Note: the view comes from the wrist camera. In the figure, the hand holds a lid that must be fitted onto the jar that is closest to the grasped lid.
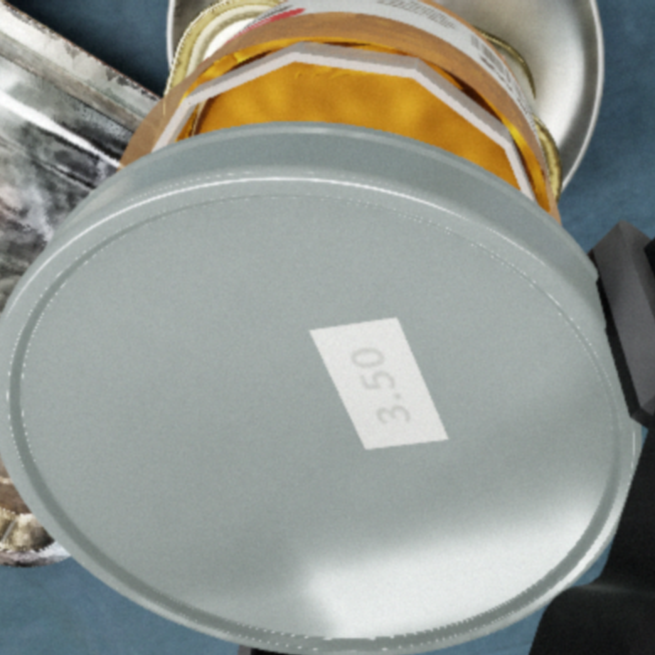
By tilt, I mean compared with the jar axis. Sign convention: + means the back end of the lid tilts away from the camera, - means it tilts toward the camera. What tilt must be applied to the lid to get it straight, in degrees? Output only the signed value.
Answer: -6

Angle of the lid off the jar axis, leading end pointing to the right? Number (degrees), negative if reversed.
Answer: +1

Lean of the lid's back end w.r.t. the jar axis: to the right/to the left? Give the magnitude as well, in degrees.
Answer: Left, 1°

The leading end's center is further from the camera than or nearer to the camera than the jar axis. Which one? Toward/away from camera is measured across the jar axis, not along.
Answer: Further

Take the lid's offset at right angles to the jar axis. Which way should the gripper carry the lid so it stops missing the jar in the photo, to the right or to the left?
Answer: It should carry it to the left.

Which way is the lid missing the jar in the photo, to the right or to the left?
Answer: It's missing it to the right.

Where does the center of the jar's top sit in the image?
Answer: x=342, y=269

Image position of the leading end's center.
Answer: x=338, y=406

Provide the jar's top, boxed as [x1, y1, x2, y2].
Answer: [127, 55, 548, 438]

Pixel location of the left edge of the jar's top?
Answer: x=126, y=215

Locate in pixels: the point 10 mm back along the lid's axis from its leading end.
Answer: x=328, y=453

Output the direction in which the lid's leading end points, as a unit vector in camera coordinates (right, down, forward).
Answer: [-0.02, -0.59, 0.81]

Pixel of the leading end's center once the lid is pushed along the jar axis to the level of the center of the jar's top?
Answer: x=365, y=278

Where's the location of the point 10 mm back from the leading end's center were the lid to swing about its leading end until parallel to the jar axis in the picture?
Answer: x=330, y=447
